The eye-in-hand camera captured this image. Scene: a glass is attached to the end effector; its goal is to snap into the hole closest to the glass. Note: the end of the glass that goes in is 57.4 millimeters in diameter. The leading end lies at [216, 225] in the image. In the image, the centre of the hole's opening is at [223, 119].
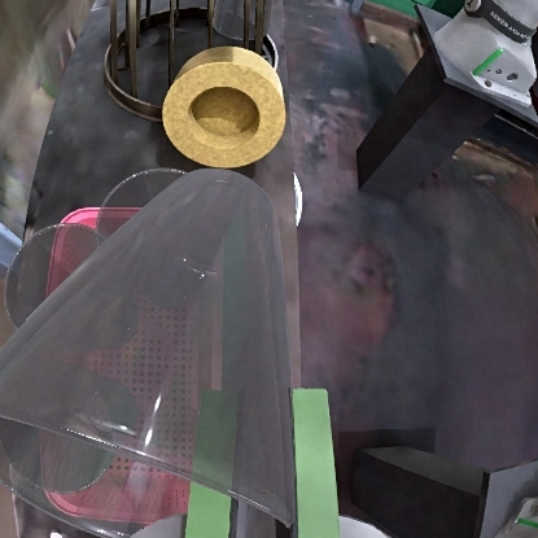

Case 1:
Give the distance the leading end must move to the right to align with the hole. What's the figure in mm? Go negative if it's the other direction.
-5

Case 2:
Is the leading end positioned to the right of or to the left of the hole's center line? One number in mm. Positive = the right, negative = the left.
+5

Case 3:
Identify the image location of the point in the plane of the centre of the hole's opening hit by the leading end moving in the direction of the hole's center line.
[234, 91]

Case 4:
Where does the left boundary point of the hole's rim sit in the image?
[187, 114]

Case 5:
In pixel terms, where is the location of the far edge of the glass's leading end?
[208, 274]

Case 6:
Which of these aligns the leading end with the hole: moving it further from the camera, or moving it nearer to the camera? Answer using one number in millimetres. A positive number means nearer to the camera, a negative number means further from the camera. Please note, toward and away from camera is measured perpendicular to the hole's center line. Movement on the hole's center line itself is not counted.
-26

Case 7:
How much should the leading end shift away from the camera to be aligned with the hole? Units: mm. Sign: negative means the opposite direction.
+26

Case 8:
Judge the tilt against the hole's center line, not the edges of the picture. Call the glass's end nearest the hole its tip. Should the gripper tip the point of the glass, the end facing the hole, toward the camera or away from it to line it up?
Toward the camera

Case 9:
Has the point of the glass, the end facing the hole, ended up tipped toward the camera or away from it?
Away from it

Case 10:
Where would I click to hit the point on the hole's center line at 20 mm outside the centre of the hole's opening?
[221, 130]

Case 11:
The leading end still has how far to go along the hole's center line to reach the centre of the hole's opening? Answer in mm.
151 mm

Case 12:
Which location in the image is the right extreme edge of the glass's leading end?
[277, 237]
